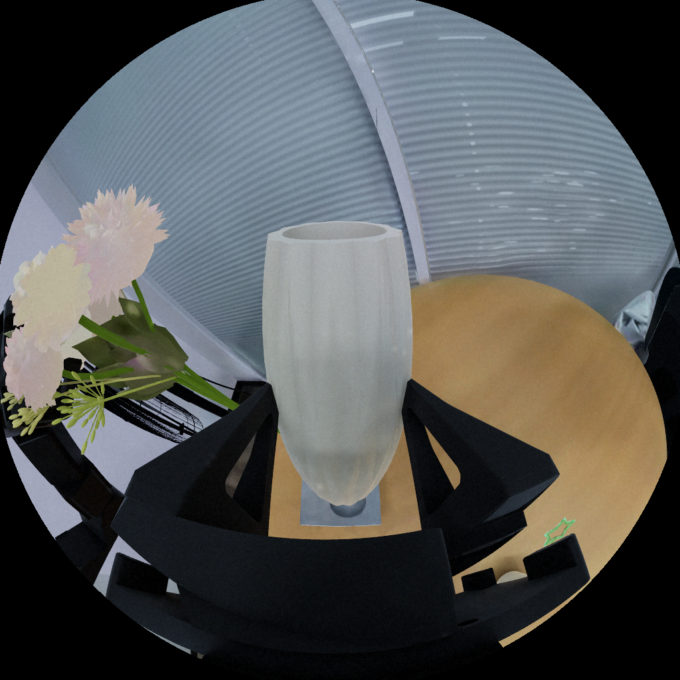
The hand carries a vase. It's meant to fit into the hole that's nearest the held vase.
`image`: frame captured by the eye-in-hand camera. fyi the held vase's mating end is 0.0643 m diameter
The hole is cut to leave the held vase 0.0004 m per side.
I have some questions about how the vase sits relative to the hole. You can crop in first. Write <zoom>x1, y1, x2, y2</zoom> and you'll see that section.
<zoom>150, 240, 480, 570</zoom>
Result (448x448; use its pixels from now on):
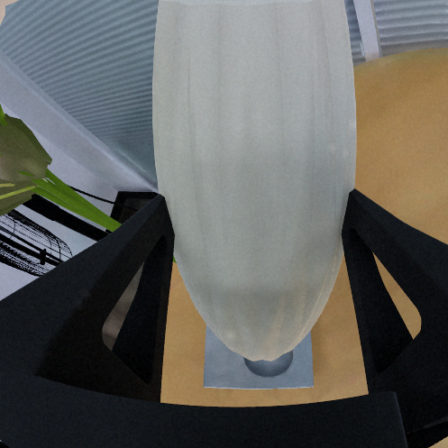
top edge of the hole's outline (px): (268, 326)
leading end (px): (262, 330)
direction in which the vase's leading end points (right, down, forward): [0.02, 0.81, 0.58]
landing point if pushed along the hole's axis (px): (264, 352)
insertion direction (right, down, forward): [0.03, 0.69, 0.73]
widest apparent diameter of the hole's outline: 54 px
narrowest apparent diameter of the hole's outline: 50 px

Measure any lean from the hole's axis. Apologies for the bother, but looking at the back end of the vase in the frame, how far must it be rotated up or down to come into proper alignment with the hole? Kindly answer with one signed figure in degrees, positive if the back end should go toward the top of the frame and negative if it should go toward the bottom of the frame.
-11°
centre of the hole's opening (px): (268, 351)
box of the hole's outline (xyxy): [241, 327, 295, 377]

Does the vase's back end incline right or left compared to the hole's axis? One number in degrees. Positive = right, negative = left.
0

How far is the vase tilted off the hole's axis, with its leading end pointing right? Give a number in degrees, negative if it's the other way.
0
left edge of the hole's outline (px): (241, 351)

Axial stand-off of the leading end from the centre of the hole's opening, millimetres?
Unclear when looking along the axis: roughly 144 to 188 mm. A look from the side would settle it.
